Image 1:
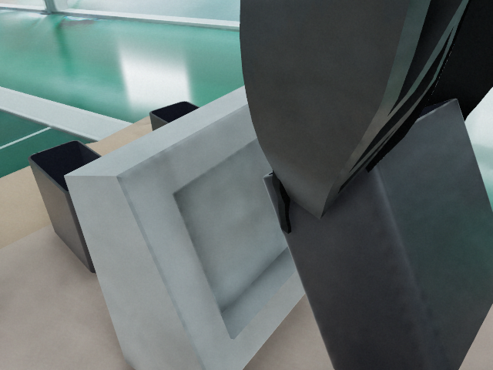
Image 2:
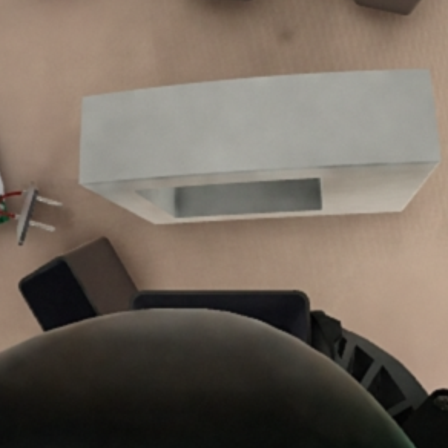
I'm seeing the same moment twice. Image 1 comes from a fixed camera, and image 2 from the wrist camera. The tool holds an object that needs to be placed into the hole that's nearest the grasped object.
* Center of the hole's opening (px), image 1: (261, 222)
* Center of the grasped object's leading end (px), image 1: (350, 232)
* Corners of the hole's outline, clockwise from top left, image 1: (172, 193), (287, 117), (321, 241), (231, 342)
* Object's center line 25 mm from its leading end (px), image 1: (440, 222)
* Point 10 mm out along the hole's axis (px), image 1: (284, 224)
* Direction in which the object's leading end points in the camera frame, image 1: [-0.67, 0.18, 0.73]
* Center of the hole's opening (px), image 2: (237, 200)
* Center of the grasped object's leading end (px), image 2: (221, 308)
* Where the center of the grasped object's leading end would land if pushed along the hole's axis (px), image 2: (218, 199)
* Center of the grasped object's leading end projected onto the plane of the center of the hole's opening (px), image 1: (247, 221)
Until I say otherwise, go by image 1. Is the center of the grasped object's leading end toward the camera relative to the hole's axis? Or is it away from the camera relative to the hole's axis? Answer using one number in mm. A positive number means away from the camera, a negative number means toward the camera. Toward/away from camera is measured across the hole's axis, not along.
-7
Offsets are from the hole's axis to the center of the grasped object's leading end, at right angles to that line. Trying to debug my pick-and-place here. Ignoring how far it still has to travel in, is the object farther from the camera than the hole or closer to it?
Closer
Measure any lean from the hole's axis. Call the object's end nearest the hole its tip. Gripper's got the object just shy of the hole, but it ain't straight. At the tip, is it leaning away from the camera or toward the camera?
Away
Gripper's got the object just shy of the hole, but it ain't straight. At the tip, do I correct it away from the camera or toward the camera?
Toward
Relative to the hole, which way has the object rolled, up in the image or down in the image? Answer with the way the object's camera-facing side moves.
Up
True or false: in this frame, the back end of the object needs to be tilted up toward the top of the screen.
False
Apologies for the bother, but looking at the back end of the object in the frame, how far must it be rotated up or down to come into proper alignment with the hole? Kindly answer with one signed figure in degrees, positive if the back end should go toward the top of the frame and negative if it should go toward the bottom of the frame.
-10°
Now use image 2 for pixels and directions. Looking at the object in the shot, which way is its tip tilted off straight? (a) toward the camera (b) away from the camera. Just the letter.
b
